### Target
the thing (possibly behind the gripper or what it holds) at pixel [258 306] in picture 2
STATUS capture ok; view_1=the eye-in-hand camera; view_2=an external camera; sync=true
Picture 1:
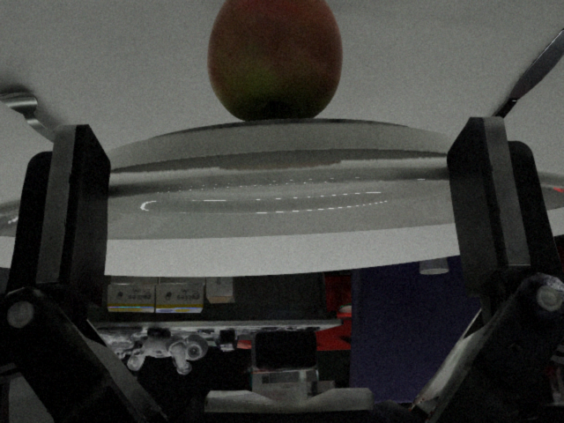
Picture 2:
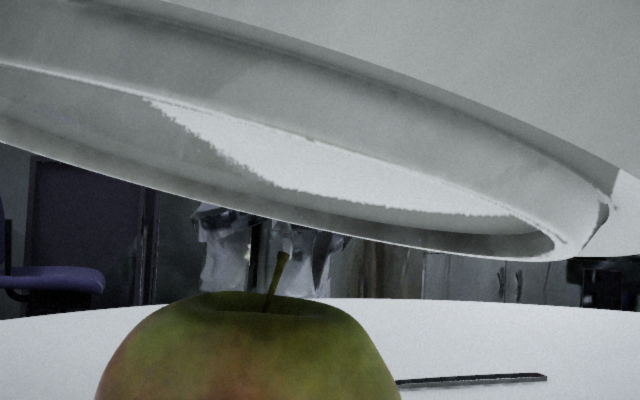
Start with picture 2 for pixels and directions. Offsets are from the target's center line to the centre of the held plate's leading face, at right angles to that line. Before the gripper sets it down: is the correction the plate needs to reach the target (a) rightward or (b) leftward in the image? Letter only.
a
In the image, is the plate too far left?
Yes
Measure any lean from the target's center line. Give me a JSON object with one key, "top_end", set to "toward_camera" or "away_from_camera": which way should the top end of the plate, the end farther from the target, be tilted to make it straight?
{"top_end": "toward_camera"}
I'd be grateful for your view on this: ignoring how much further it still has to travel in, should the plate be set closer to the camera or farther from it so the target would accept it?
farther
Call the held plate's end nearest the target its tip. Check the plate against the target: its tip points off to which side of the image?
Left
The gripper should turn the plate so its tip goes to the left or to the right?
So the tip goes to the right.
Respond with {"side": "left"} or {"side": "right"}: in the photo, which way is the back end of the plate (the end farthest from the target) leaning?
{"side": "right"}
